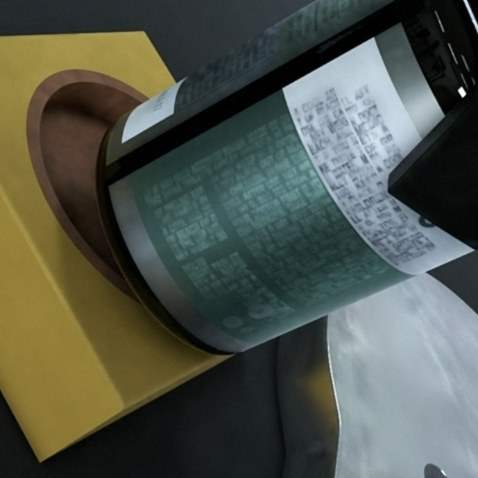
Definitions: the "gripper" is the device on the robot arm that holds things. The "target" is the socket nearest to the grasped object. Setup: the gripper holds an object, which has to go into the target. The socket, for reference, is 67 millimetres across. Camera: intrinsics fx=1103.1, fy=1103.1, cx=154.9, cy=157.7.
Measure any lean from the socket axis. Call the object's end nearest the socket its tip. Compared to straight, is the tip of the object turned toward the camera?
Yes
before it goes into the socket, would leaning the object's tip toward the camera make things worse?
yes
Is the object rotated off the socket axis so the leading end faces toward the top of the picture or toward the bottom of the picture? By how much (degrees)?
Up, 7.8°
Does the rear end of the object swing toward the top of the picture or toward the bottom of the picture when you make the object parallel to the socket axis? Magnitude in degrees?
Up, 7.8°
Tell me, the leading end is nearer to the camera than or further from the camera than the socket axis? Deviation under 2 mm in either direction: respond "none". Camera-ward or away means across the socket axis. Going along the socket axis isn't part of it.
Nearer
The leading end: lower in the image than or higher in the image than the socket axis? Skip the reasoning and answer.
Lower
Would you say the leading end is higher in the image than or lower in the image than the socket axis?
Lower
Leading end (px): [172, 237]
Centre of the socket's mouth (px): [143, 189]
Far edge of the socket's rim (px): [194, 153]
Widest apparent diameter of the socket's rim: 262 px
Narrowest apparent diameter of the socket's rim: 140 px
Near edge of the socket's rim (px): [79, 233]
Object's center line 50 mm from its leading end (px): [346, 148]
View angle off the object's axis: 61.1°
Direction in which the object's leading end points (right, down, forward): [-0.77, 0.43, 0.47]
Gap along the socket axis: 4.7 mm
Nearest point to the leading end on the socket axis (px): [155, 179]
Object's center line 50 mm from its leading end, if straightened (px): [326, 125]
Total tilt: 8.3°
